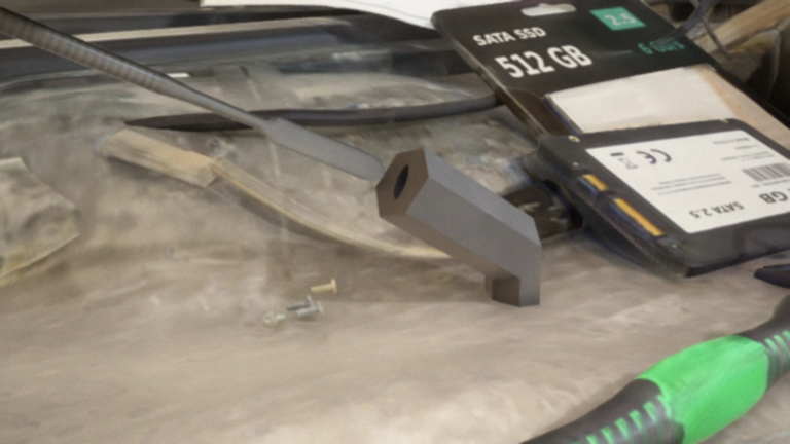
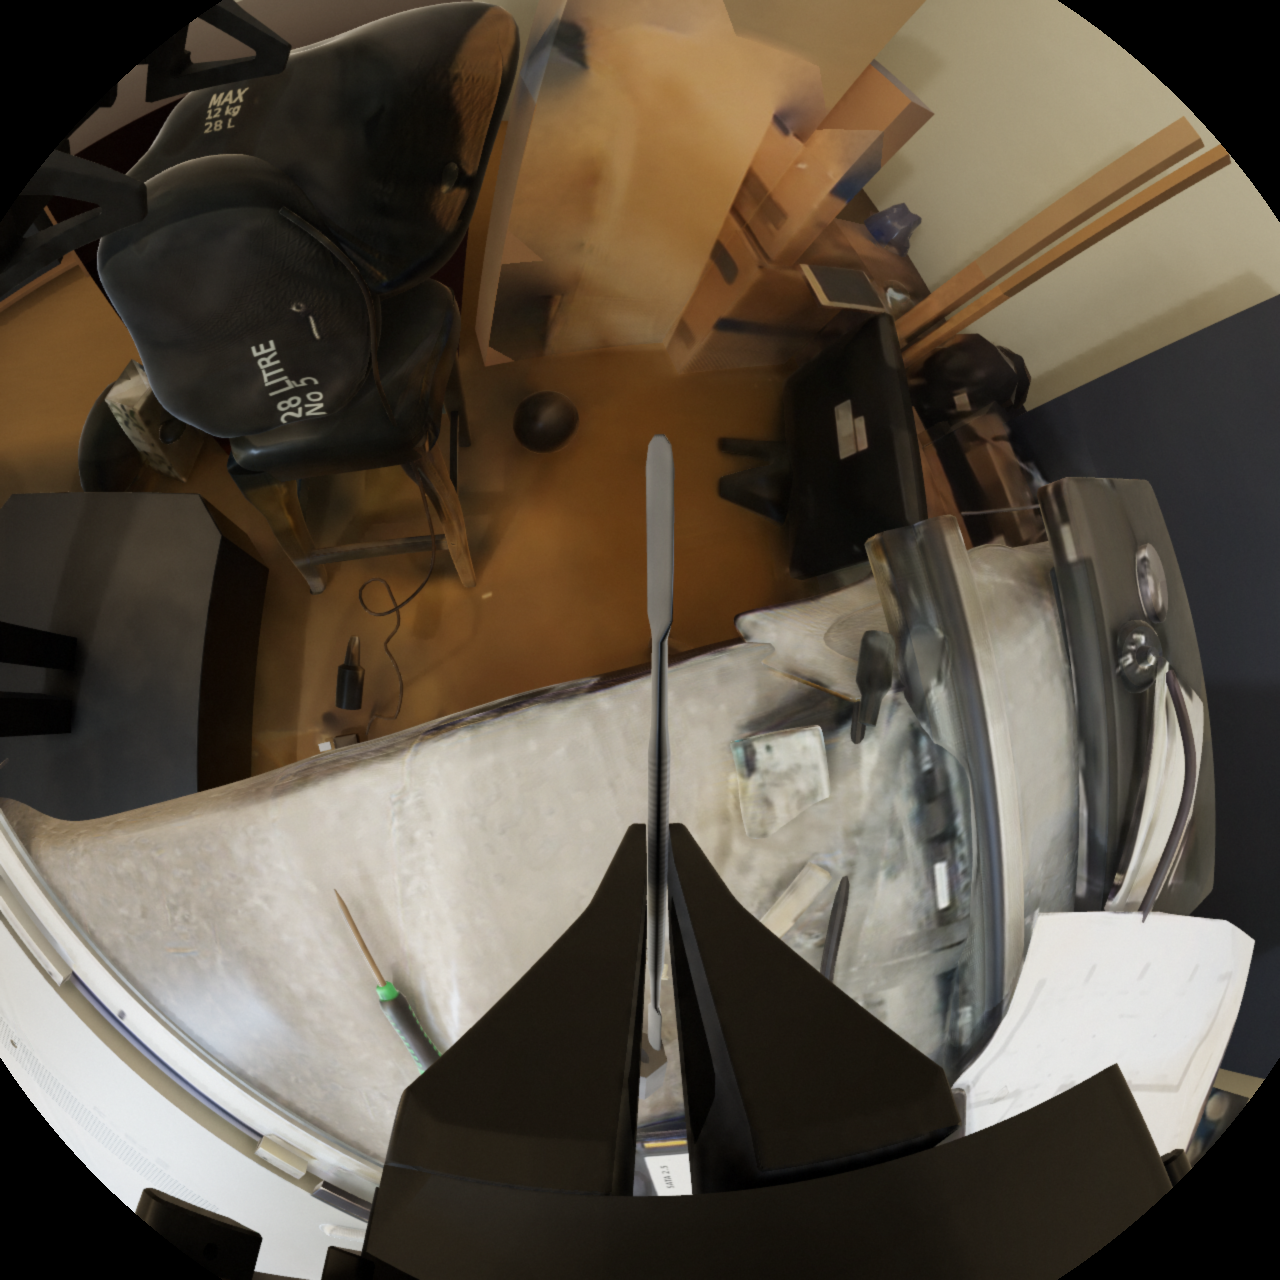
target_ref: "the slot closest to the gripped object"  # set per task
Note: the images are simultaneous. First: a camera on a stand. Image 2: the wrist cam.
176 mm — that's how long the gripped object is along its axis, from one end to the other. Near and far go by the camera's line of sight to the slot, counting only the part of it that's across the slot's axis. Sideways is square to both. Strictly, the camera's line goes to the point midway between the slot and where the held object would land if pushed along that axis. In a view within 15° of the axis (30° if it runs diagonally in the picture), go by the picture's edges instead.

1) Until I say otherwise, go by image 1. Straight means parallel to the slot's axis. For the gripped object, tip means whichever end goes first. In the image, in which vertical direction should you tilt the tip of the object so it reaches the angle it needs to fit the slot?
Down
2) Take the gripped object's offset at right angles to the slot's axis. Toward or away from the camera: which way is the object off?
Away from the camera
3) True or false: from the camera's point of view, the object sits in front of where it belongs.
False
